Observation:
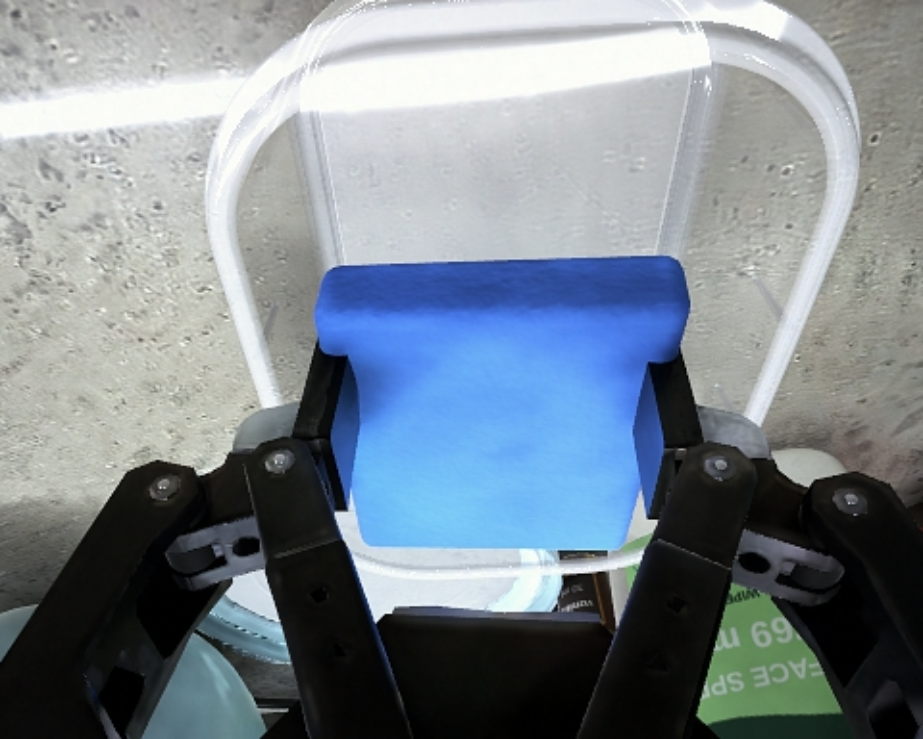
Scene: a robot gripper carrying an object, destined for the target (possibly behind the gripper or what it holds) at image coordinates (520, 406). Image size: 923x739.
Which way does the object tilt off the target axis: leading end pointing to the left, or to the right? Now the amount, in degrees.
6° right
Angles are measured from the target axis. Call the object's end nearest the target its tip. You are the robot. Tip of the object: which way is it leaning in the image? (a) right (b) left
a
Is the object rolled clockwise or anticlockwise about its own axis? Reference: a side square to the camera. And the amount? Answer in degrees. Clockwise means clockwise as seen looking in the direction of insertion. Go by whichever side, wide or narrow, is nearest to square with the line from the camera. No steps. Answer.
0°
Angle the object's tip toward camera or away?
toward
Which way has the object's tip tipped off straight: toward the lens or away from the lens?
Away from the lens, by 2°.
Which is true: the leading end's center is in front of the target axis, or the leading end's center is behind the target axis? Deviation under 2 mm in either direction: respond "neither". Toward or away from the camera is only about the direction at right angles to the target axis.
In front
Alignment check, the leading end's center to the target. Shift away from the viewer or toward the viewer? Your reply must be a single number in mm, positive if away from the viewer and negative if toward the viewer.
11
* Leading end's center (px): (493, 398)
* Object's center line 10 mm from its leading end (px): (492, 431)
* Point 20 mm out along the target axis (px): (528, 473)
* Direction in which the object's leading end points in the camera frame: [0.08, -0.74, 0.67]
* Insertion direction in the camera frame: [-0.03, -0.75, 0.66]
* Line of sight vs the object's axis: 50°
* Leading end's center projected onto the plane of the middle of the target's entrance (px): (492, 382)
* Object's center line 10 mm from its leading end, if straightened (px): (497, 432)
